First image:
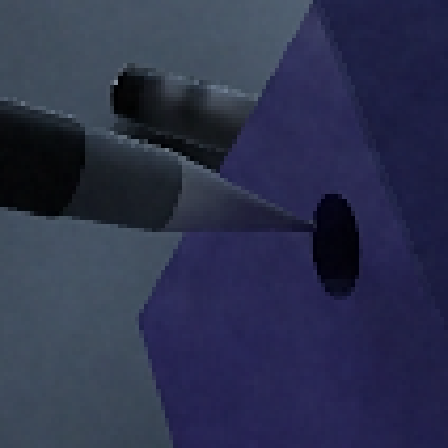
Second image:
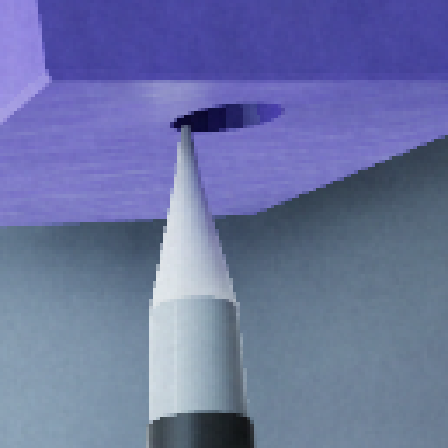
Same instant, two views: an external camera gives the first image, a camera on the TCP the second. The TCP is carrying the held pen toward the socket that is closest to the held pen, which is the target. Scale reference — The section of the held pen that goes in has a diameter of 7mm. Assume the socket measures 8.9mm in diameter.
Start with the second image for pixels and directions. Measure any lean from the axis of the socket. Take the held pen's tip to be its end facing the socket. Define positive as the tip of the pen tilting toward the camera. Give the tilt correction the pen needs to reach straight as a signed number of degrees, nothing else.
16
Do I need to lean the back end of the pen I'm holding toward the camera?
No.
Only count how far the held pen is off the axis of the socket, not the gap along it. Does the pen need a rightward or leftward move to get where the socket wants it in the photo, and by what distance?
Rightward, 3.3 mm
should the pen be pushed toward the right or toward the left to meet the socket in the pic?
toward the right
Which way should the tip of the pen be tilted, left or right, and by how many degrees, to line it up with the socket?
Left, 4 degrees
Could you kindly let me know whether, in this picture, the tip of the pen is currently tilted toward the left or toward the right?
The tip is tilted toward the right.
